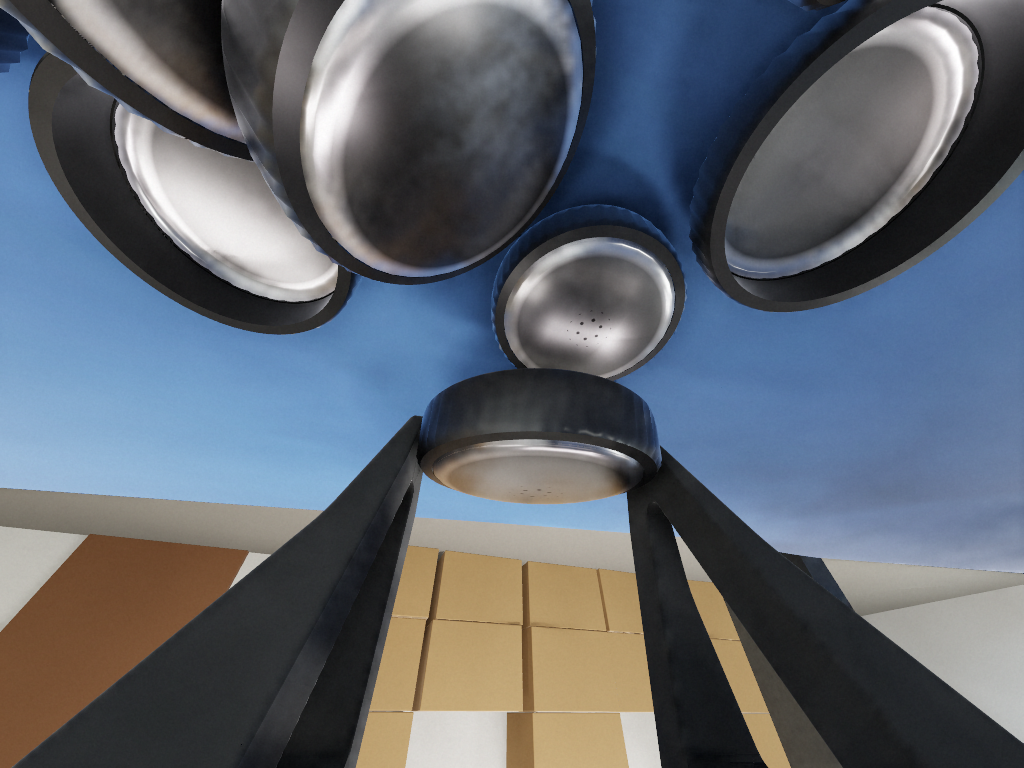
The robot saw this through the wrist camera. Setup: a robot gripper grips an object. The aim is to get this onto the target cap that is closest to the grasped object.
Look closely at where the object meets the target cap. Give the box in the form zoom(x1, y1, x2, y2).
zoom(430, 220, 750, 540)
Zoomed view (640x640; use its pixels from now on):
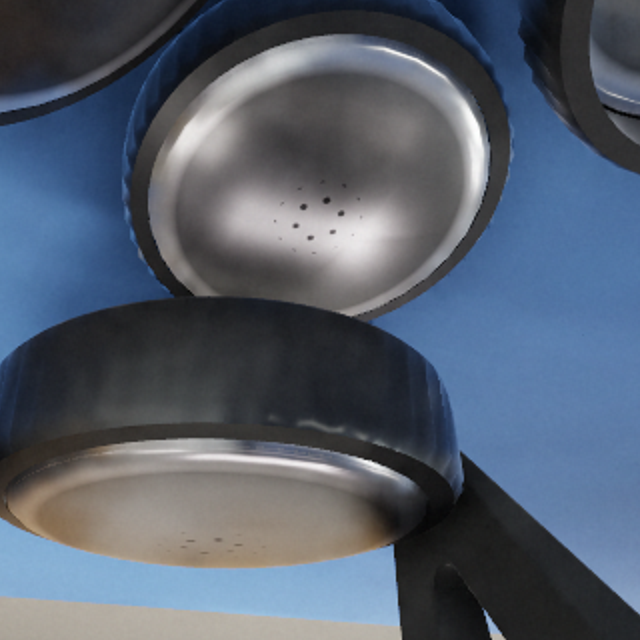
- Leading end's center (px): (211, 418)
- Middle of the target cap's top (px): (318, 219)
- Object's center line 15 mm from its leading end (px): (211, 534)
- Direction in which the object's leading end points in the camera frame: [0.04, -0.85, 0.53]
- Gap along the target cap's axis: 25.1 mm
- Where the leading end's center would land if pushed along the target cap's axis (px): (203, 292)
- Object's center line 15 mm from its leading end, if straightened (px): (218, 522)
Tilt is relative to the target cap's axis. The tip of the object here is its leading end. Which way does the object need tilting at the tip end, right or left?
Left
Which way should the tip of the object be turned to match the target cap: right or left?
Left
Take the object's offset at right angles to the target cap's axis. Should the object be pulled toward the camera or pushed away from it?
pulled
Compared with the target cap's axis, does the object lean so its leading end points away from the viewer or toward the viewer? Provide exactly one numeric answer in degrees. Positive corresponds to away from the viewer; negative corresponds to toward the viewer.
-13
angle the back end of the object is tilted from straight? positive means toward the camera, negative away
-13°
